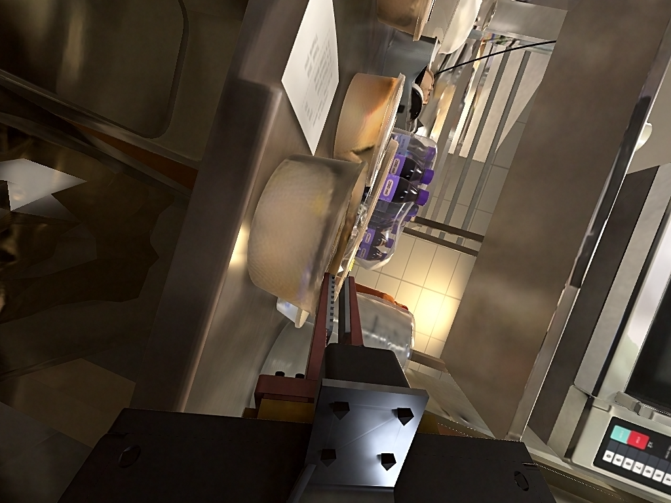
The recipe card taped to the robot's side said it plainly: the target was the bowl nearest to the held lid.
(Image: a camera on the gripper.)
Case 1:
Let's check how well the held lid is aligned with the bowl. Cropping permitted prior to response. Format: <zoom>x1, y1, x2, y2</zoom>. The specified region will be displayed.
<zoom>200, 30, 540, 370</zoom>
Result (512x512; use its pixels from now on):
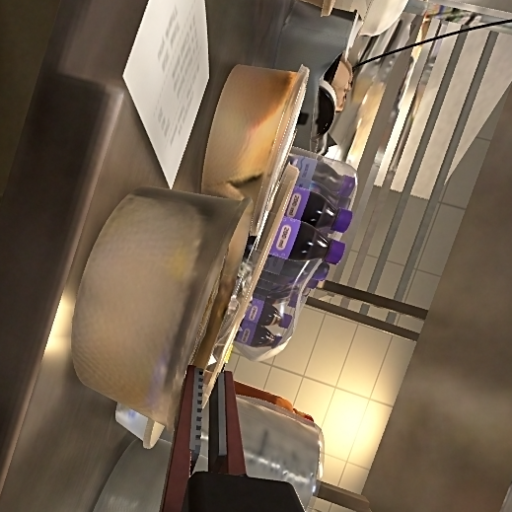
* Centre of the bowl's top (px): [216, 320]
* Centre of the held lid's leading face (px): [238, 293]
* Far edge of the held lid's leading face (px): [238, 297]
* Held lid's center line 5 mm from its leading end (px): [246, 296]
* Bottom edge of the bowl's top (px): [180, 427]
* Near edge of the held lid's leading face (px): [237, 282]
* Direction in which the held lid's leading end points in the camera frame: [-0.93, -0.37, 0.08]
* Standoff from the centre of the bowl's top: 0.77 cm
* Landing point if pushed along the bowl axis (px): [226, 289]
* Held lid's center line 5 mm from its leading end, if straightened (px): [246, 295]
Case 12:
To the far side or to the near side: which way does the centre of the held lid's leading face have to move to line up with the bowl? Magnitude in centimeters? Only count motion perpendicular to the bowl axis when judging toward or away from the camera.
Hard to tell from this view: somewhere between 1.20 cm to the near side and 1.50 cm to the far side. A closer look or another angle would help.
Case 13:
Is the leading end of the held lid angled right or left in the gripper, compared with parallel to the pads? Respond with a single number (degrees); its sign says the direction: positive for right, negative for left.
-74
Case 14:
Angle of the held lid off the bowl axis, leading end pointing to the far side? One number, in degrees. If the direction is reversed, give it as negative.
-1
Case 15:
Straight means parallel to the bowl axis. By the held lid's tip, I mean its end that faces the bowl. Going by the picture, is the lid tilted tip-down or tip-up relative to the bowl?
tip-up
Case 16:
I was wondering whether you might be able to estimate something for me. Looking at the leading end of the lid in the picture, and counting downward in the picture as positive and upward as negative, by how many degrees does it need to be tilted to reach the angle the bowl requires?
+3°
